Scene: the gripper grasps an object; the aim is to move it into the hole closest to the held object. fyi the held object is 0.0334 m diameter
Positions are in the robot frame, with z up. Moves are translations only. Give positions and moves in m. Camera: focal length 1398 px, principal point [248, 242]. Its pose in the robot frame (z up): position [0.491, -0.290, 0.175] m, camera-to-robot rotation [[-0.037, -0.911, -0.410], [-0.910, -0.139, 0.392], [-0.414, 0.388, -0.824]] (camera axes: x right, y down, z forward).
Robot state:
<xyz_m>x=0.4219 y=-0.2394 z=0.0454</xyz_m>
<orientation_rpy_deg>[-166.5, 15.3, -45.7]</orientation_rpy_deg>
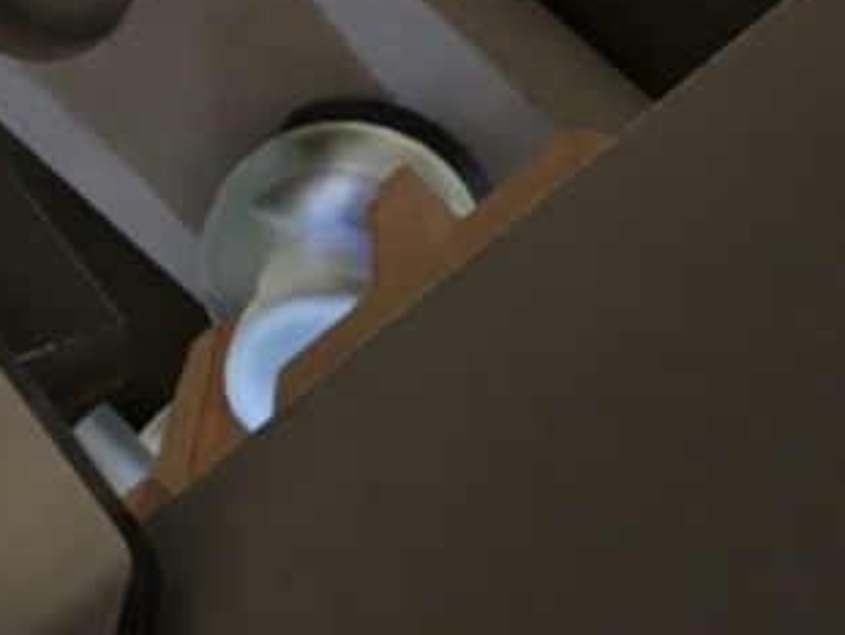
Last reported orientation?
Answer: [-166.5, 15.3, -45.7]

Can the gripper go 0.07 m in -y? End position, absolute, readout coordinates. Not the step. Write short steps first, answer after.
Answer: Now at x=0.4219 y=-0.2394 z=0.0454
Move by x=0.0000 y=-0.0700 z=0.0000
x: 0.4219 + 0.0000 = 0.4219
y: -0.2394 - 0.0700 = -0.3094
z: 0.0454 + 0.0000 = 0.0454
Final answer: x=0.4219 y=-0.3094 z=0.0454

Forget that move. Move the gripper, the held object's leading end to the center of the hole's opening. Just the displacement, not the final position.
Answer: x=-0.0005 y=0.0002 z=-0.0083
